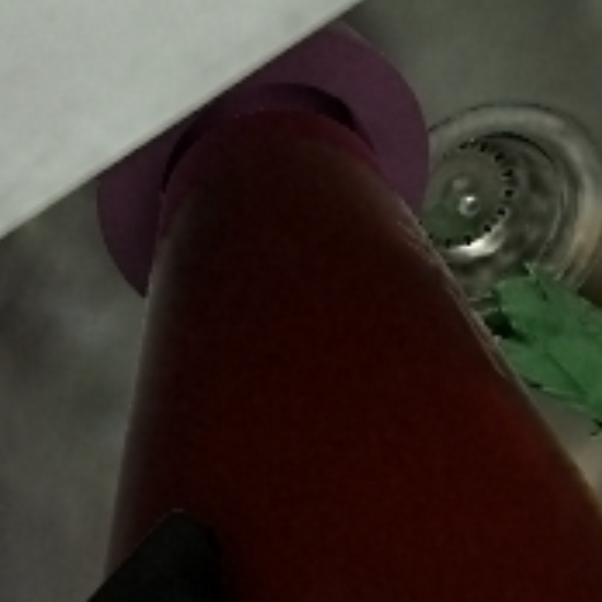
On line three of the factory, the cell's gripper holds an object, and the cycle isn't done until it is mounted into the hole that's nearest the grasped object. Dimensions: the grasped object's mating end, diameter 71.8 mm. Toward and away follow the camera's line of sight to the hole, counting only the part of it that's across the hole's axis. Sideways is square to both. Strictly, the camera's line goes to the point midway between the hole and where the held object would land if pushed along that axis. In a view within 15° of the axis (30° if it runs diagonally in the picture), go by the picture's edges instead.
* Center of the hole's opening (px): (272, 185)
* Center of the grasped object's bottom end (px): (274, 206)
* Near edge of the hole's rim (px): (233, 92)
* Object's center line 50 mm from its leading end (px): (301, 329)
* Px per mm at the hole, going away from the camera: 2.6
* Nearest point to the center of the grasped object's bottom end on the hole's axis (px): (284, 213)
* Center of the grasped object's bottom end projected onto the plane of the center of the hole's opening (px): (263, 179)
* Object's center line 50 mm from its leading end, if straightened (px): (321, 318)
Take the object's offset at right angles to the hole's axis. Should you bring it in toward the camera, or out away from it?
Out away from it
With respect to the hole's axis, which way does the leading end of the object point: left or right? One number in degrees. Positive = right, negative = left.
6.2
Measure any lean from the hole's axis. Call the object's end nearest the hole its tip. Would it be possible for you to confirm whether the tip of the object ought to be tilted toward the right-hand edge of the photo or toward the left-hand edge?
It ought to be tilted toward the left-hand edge.
